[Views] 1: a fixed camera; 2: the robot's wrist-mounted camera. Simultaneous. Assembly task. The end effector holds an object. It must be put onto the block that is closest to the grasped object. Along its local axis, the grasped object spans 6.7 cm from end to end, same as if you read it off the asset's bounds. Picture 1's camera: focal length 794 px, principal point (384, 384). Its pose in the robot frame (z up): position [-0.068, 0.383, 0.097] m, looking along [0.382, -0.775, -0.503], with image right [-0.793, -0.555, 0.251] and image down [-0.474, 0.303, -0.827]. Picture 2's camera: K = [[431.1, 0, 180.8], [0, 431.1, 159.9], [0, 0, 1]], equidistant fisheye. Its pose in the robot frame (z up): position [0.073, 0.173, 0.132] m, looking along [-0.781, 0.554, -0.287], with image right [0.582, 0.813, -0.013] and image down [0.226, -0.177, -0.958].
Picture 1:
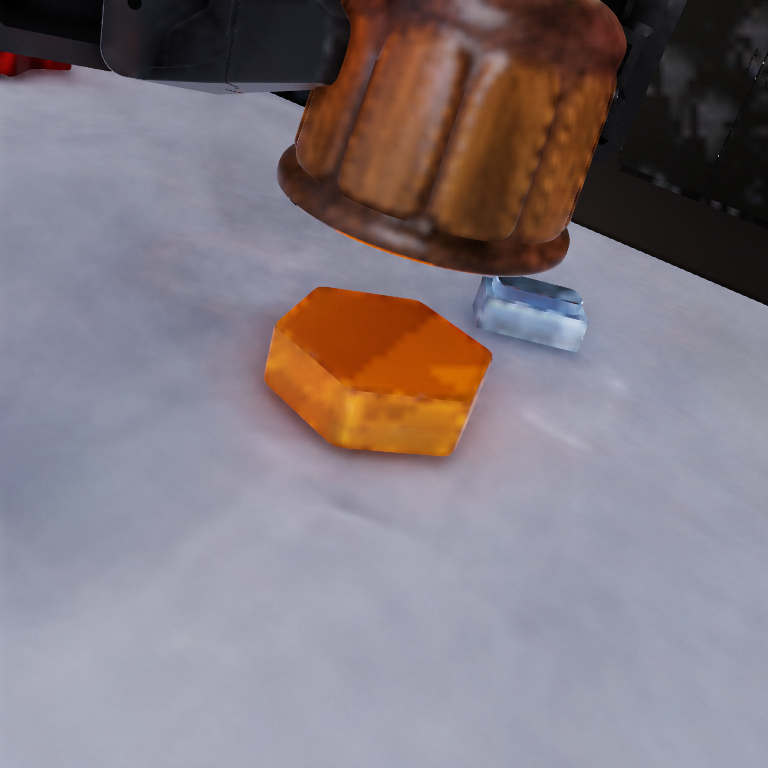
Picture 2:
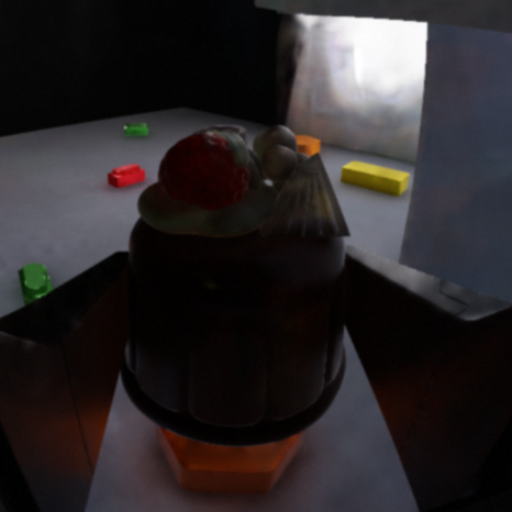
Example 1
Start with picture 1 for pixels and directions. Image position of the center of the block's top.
(388, 338)
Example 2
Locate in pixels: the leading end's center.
(422, 211)
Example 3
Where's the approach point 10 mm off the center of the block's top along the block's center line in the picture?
(400, 299)
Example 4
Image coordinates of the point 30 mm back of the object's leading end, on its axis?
(467, 66)
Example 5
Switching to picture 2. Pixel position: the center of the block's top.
(231, 415)
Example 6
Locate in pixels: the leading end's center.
(234, 361)
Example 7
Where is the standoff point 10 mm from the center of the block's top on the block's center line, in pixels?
(233, 396)
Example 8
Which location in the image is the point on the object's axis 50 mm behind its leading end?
(241, 199)
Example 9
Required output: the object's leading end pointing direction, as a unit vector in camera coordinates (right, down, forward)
[0.02, 0.96, 0.28]
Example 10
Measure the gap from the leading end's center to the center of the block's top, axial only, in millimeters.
29.3 mm
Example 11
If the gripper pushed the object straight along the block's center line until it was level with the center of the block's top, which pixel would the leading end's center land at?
(229, 423)
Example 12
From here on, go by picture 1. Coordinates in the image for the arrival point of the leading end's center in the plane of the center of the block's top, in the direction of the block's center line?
(387, 330)
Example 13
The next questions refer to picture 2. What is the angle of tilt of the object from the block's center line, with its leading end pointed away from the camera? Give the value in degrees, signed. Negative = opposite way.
0
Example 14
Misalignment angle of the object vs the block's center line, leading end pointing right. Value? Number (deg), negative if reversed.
1
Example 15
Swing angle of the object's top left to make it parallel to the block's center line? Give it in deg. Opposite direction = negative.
-1
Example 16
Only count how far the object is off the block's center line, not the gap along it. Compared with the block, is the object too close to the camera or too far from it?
Too close
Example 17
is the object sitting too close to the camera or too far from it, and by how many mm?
too close to the camera, 3.5 mm
